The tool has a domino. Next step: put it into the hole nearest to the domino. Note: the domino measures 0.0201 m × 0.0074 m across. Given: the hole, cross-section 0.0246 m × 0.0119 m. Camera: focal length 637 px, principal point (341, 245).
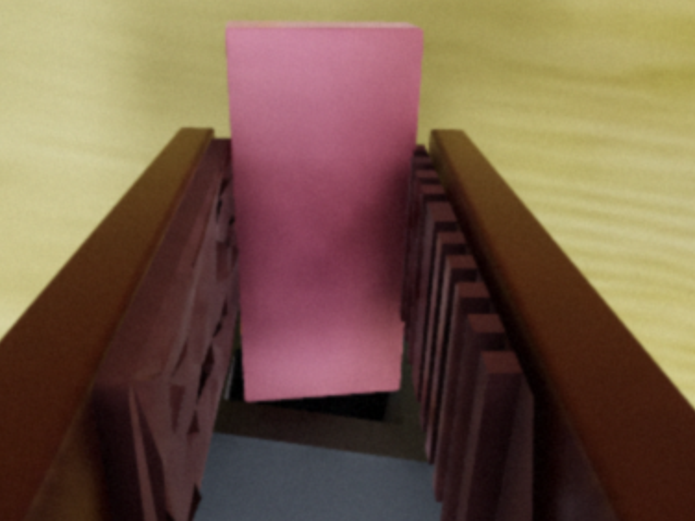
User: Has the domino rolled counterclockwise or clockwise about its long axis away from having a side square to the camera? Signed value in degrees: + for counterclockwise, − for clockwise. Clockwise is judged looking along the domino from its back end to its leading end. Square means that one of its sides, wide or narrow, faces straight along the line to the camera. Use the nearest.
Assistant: 7
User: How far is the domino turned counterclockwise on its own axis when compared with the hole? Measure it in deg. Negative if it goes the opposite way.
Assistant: 8
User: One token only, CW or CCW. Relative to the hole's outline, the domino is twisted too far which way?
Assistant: CCW
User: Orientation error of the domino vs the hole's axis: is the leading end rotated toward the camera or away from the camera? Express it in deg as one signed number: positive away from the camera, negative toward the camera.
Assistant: 1
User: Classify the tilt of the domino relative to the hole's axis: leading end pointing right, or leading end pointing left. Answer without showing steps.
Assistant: right
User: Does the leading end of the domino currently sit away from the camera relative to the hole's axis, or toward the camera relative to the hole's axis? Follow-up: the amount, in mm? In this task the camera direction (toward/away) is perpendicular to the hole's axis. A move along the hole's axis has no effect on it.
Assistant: toward, 5 mm
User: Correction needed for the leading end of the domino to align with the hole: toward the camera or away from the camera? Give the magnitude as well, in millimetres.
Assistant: away, 5 mm
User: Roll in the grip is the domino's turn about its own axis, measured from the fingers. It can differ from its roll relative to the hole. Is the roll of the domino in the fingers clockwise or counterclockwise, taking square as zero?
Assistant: counterclockwise
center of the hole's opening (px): (315, 385)
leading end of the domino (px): (320, 379)
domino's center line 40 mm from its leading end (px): (322, 75)
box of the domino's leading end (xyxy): [244, 359, 400, 403]
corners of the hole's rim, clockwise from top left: (235, 348), (395, 373), (403, 425), (223, 398)
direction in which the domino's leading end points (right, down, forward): [-0.02, 0.91, 0.41]
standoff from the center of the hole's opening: 4 mm
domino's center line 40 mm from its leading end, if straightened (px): (386, 82)
